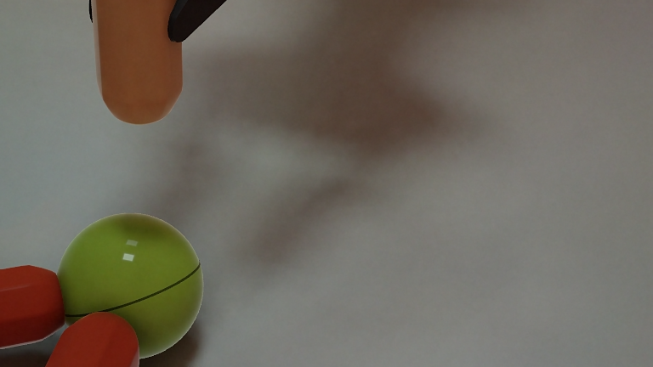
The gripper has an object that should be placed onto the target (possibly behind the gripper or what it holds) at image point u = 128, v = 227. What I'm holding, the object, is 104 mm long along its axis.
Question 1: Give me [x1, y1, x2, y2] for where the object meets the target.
[70, 70, 320, 320]
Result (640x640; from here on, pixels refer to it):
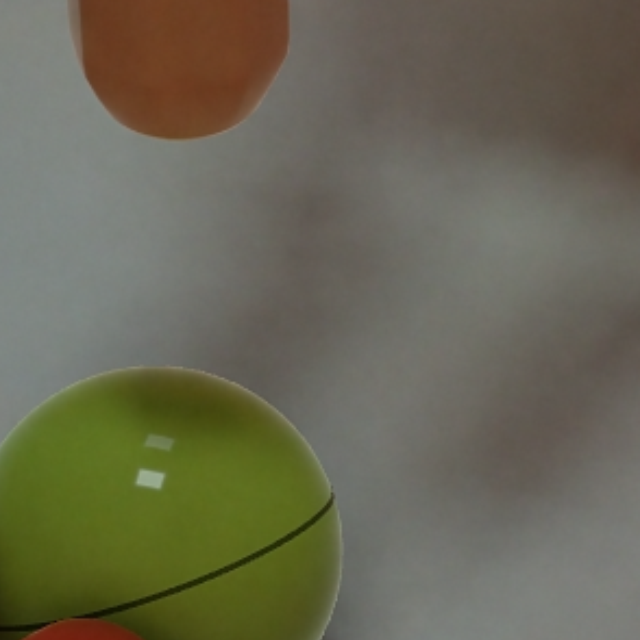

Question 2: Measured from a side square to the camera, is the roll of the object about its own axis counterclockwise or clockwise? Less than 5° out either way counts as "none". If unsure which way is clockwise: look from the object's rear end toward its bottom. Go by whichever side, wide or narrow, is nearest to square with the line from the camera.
counterclockwise

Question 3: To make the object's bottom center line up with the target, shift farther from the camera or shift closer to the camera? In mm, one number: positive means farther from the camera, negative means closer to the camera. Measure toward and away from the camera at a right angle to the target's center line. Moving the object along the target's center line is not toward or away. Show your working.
Bottom at [195, 355], target at [149, 403]
Gap along the axis ≈ 5.1 mm
Pushed straight on, it lands at [196, 401]
Its miss has a component of 1.5 px farther from the camera
Scale that way ≈ 6.7 px/mm
Offset = 1.5 / 6.7 = 0.2 mm
Answer: -0.2
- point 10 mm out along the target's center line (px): [147, 313]
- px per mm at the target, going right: 11.2
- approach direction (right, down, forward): [-0.05, 0.81, 0.58]
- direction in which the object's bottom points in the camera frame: [-0.03, 0.82, 0.57]
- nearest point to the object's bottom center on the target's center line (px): [148, 358]
